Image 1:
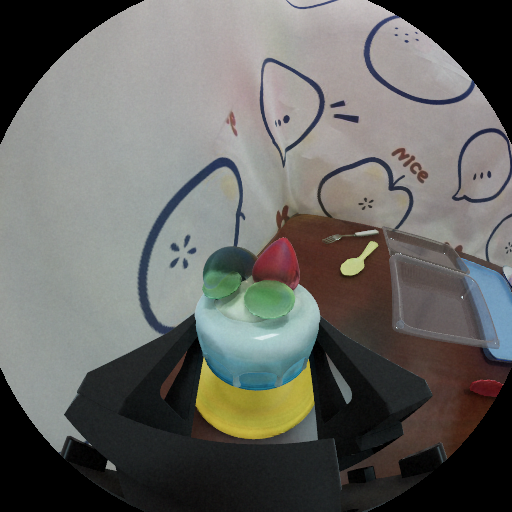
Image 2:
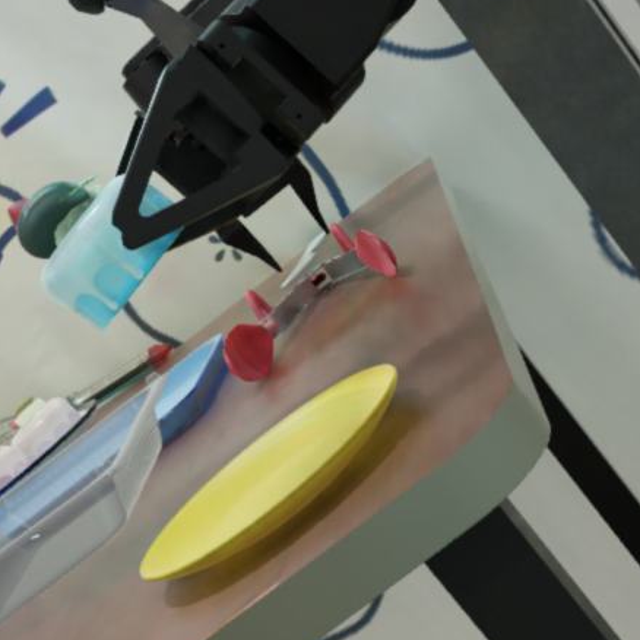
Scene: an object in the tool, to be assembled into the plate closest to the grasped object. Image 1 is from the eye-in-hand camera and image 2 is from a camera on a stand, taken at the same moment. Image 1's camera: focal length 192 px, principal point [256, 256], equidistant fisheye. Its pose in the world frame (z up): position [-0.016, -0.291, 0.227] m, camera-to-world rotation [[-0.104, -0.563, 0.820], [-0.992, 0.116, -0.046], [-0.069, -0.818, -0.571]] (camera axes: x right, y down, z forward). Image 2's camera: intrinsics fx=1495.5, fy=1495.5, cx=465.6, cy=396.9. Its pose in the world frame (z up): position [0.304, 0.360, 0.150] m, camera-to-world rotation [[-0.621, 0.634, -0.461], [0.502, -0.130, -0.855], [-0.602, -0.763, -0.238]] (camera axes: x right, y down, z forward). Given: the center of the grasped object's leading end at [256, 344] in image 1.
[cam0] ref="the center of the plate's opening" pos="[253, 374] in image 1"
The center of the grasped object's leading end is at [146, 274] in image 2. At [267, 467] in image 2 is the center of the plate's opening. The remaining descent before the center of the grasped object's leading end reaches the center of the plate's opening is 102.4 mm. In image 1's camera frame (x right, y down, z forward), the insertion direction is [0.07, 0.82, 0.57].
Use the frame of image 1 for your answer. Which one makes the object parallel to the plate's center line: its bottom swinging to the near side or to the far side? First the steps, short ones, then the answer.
Bottom at [256, 344]
50 mm back along its center line: [258, 274]
If it were straight, that would be at [249, 289]
The difference has a component of 14.8 px to the far side
At about 1.48 px/mm, that's 14.8 / 1.48 = 10.0 mm
Its top leans asin(10.0 / 50) = 12° that way, so its bottom points to the near side
Answer: far side
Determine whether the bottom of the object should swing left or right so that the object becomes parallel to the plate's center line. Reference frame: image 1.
right
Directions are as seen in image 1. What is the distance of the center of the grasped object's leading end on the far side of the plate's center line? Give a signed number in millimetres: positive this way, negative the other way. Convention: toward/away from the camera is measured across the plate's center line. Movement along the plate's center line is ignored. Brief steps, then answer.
Image 1: bottom at [256, 344], plate at [253, 374]
Image 2: bottom at [146, 274], plate at [267, 467]
Let g be the gap along the axis, d the offset away from image 1's camera, and s the offset to the right in image 1
s ≈ 6.8 mm
In image 1 it looks 17.9 mm out along the axis: 0.35 g + 0.94 d - 0.04 s = 17.9
In image 2 it looks 103.2 mm out along the axis: 0.98 g - 0.08 d + 0.17 s = 103.2
Solving: g = 102.6 mm, d = -18.9 mm
Answer: -18.9
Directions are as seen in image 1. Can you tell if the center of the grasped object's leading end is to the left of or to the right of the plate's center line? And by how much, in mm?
6.8 mm right
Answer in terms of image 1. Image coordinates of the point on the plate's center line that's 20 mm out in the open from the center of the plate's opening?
[252, 367]
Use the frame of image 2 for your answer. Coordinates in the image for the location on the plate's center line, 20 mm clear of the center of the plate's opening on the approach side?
[240, 434]
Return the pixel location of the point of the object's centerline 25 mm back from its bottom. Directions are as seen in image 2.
[100, 240]
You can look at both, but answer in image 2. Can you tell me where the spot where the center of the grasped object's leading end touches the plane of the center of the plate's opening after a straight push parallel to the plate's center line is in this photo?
[287, 443]
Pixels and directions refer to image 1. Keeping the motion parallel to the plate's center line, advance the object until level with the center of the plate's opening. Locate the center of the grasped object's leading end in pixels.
[263, 388]
